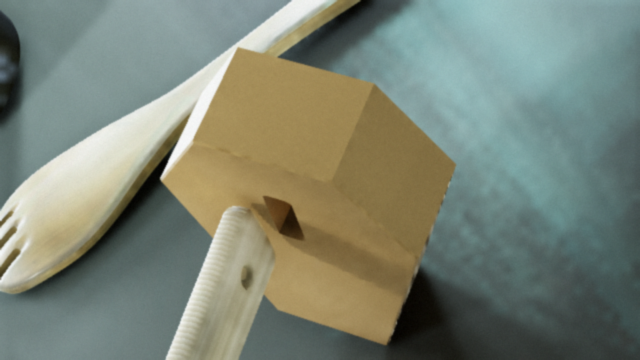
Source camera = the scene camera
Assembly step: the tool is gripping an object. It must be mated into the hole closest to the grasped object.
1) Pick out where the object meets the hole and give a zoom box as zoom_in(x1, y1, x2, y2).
zoom_in(140, 130, 370, 360)
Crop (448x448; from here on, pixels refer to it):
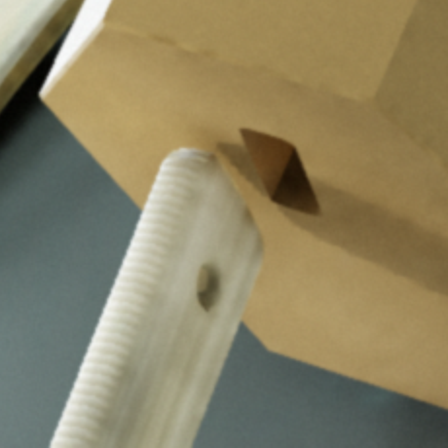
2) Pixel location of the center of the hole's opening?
(281, 173)
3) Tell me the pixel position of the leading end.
(223, 190)
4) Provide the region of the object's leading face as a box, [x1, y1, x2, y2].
[179, 141, 266, 238]
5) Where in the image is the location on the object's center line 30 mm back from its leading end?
(149, 364)
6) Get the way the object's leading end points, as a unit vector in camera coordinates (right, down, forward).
[0.31, -0.77, 0.56]
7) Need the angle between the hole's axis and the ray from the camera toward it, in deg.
70 degrees
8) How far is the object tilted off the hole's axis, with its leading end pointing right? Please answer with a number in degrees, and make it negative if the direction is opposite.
-1
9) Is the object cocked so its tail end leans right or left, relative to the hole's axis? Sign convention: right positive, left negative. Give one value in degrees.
+1
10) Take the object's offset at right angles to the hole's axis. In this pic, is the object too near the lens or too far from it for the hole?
Too far
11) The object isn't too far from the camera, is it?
Yes, it is.
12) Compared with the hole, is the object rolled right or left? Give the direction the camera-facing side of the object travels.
left
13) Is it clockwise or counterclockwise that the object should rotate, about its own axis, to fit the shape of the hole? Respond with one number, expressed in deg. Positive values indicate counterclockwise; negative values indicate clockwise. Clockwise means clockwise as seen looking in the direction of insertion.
-13
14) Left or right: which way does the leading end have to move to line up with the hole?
right
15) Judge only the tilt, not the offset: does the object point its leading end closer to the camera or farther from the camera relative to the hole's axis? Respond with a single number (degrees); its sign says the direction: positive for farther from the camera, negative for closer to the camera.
+13
